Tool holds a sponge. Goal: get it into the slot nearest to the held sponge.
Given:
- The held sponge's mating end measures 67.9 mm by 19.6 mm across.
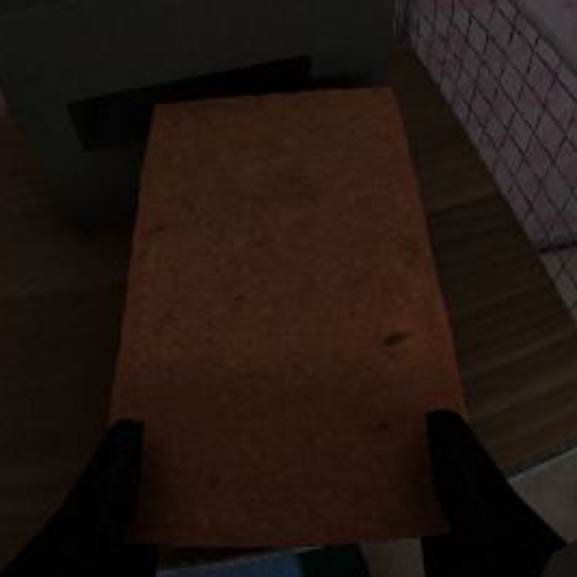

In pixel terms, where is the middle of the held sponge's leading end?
(273, 112)
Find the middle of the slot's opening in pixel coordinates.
(192, 107)
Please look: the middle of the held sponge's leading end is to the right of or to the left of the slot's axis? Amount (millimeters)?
right, 22.5 mm
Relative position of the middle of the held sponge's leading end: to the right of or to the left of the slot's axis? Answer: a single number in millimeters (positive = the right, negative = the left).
22.5
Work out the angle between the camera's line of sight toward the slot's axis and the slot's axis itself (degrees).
44.7°
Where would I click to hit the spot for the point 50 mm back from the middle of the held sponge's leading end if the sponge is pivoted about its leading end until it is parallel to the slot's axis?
(321, 261)
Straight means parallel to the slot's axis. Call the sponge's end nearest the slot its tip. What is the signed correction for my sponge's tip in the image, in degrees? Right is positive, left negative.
-11.2°
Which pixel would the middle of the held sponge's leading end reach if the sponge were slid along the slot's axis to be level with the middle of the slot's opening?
(267, 95)
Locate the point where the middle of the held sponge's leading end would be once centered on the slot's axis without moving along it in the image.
(195, 125)
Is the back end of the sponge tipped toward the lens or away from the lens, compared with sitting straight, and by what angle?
Toward the lens, 2.2°
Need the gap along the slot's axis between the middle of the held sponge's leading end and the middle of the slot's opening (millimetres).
7.5 mm
